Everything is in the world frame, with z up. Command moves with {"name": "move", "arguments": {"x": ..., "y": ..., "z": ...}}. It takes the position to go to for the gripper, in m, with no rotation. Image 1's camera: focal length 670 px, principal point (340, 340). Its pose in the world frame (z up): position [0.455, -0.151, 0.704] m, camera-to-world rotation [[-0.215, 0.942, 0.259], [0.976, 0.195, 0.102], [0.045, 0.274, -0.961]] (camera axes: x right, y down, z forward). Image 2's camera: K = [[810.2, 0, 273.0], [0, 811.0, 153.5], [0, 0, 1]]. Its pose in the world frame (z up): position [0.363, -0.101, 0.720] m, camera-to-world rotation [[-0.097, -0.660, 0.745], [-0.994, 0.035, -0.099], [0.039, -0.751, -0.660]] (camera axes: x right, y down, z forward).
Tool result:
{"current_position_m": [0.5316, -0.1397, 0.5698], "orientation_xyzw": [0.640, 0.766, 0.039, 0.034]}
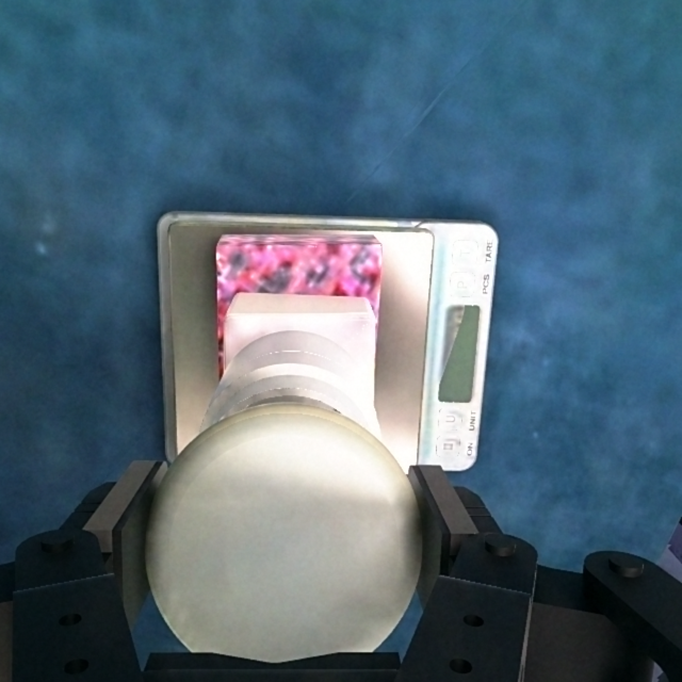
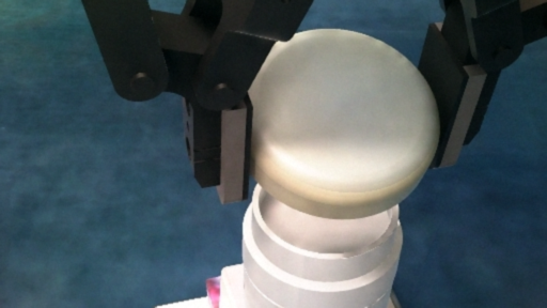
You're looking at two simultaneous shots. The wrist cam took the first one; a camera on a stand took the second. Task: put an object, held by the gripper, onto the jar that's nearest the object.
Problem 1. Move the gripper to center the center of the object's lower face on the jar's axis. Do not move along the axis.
{"name": "move", "arguments": {"x": 0.5313, "y": -0.1400, "z": 0.5698}}

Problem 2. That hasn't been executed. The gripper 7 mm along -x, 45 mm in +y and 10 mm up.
{"name": "move", "arguments": {"x": 0.5246, "y": -0.0947, "z": 0.5798}}

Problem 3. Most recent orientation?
[0.640, 0.766, 0.039, 0.034]
